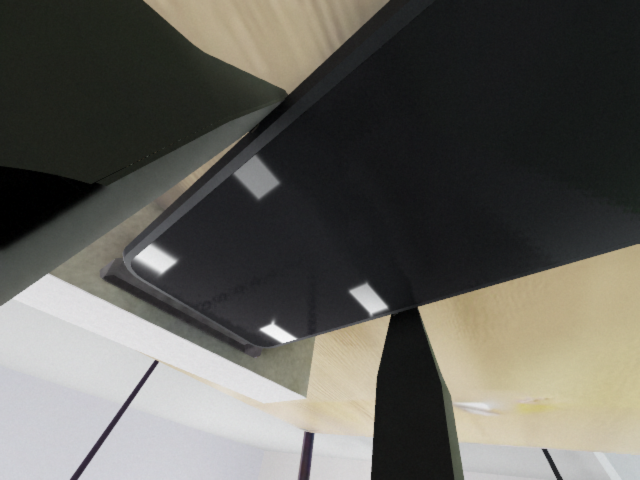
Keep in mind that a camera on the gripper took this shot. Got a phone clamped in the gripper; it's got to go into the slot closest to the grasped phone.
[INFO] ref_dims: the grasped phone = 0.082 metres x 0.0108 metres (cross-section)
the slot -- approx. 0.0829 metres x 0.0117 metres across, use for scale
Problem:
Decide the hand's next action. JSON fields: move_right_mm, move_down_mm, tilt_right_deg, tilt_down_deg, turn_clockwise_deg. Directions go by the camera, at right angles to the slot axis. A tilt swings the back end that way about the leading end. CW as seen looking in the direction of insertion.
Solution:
{"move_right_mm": -1.0, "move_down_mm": 1.6, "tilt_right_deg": -7, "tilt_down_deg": 2, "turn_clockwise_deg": 2}
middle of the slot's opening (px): (197, 313)
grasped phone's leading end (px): (205, 308)
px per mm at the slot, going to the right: 2.1
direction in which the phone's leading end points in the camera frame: [-0.82, 0.42, 0.40]
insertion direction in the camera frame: [-0.74, 0.46, 0.49]
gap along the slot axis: 0.5 cm
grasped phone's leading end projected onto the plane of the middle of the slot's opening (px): (200, 311)
